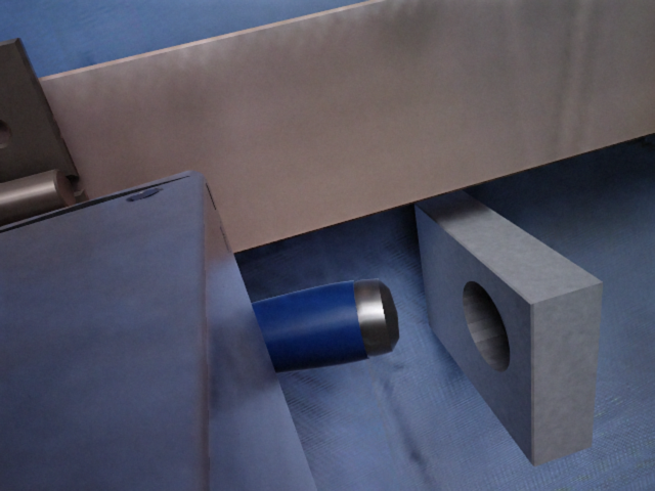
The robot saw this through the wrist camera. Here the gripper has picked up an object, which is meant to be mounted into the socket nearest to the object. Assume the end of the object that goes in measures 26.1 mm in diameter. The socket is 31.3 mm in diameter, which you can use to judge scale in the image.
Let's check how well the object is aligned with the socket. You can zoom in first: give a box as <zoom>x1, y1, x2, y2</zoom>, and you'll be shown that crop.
<zoom>190, 70, 540, 420</zoom>
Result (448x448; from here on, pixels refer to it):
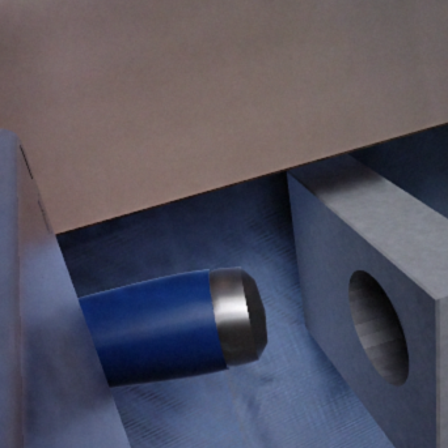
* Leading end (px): (265, 310)
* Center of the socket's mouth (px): (376, 327)
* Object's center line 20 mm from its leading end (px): (189, 324)
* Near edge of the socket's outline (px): (400, 322)
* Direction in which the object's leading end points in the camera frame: [0.97, -0.20, -0.12]

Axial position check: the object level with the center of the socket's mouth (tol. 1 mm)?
No
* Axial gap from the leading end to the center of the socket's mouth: 27.6 mm
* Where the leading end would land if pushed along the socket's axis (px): (363, 280)

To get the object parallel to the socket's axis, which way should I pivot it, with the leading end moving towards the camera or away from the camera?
Away

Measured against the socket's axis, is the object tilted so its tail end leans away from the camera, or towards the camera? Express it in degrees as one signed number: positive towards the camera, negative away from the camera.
-12.8

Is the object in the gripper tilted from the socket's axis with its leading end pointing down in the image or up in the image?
Down
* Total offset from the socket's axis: 12.8 mm
